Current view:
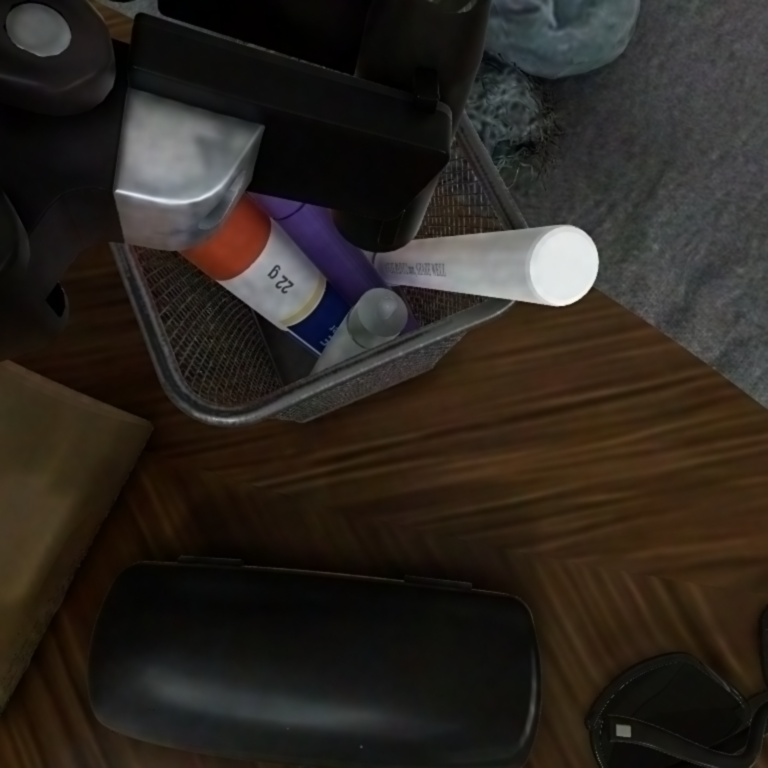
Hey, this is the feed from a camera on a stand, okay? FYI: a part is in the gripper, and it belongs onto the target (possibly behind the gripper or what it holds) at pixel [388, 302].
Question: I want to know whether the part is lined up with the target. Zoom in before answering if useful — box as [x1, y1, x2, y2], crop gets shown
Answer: [290, 140, 510, 360]
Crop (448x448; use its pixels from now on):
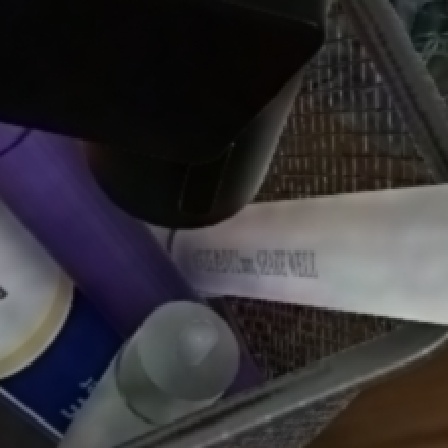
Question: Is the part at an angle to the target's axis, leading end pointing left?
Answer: yes
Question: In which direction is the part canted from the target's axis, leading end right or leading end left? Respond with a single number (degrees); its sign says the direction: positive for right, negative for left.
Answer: -11
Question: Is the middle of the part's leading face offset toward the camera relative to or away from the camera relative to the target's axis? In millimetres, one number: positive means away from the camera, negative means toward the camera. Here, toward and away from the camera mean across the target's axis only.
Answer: 6.3
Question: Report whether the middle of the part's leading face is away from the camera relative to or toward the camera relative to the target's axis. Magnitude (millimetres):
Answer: away, 6.3 mm
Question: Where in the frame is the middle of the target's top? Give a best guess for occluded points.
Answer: [201, 330]
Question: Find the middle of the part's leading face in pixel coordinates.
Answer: [175, 145]
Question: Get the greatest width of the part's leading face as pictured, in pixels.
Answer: 190 px
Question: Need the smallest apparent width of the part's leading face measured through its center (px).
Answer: 164 px
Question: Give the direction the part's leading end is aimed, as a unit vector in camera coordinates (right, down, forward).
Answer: [-0.17, 0.24, 0.96]
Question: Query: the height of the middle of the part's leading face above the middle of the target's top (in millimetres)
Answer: 32.9 mm
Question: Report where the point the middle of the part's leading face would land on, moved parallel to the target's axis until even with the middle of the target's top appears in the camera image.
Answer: [186, 285]
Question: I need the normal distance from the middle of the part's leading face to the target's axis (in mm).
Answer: 6.5 mm
